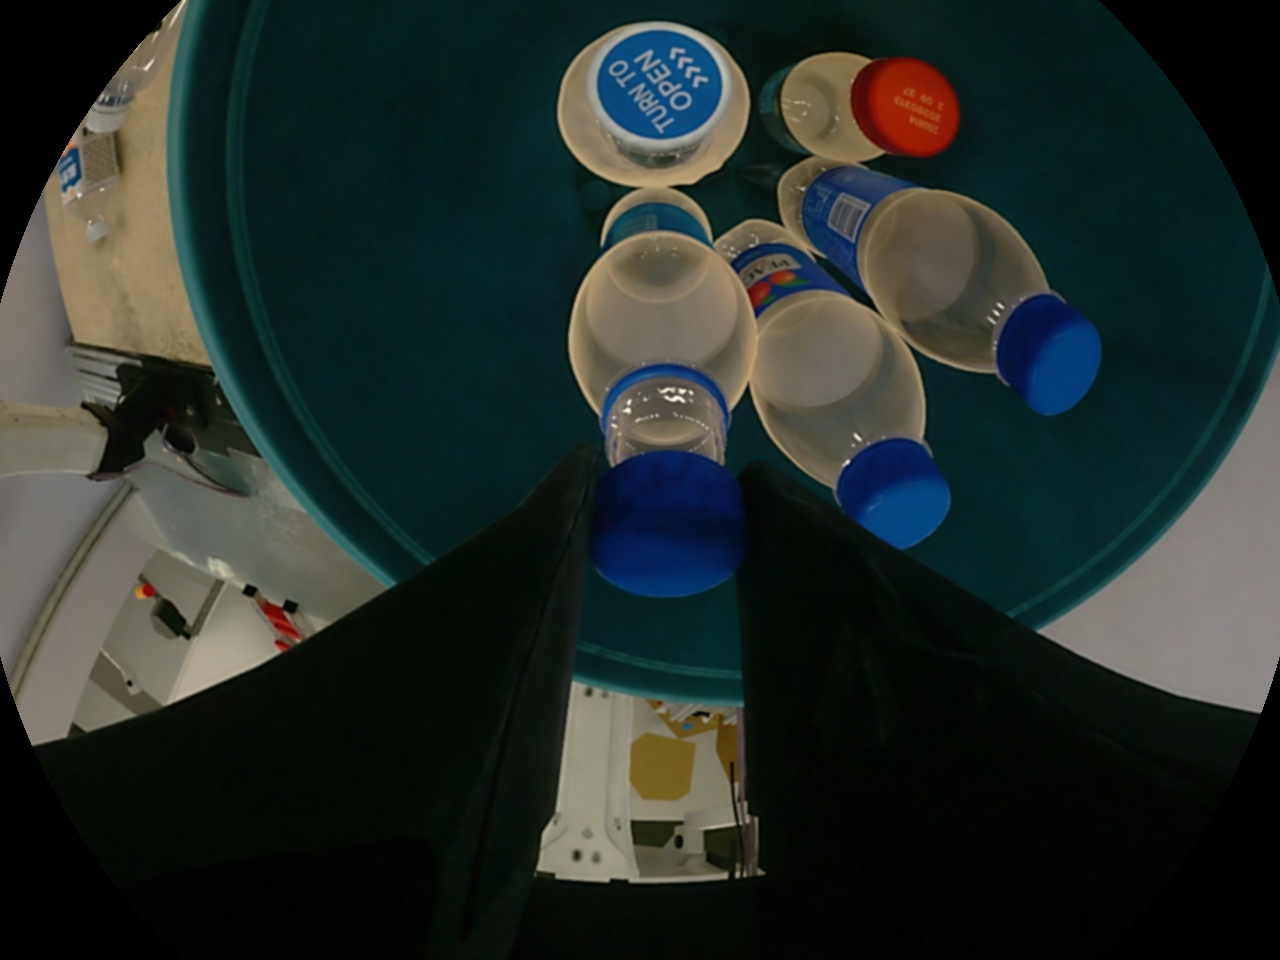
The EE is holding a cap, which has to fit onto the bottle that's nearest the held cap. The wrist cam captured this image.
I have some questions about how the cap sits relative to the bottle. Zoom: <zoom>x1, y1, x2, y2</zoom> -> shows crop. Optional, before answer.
<zoom>540, 350, 780, 590</zoom>
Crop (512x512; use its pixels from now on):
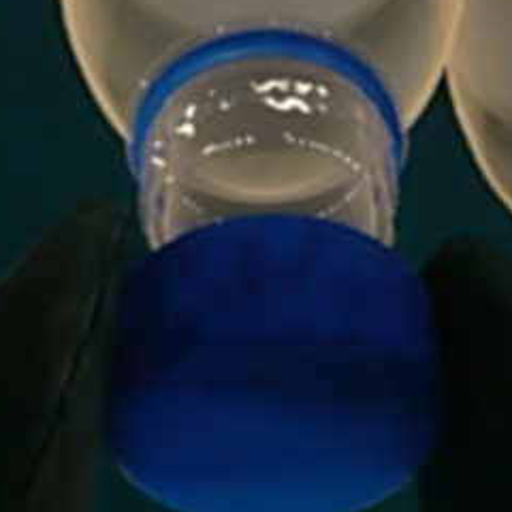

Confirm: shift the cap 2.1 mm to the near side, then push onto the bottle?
Yes. It's already straight, so go ahead.

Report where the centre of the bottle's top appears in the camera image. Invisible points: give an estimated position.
(270, 232)

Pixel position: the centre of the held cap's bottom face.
(270, 335)

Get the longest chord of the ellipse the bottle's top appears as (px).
242 px

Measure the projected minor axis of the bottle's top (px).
184 px

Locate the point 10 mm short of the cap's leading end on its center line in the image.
(274, 420)

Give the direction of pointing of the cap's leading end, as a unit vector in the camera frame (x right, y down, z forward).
[0.00, -0.70, 0.72]

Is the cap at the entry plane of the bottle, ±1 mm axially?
no

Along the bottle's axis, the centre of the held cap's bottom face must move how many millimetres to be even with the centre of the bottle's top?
12.4 mm

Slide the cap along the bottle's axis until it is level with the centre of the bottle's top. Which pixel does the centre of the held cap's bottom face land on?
(267, 248)

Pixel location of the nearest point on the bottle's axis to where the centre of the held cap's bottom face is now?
(273, 320)
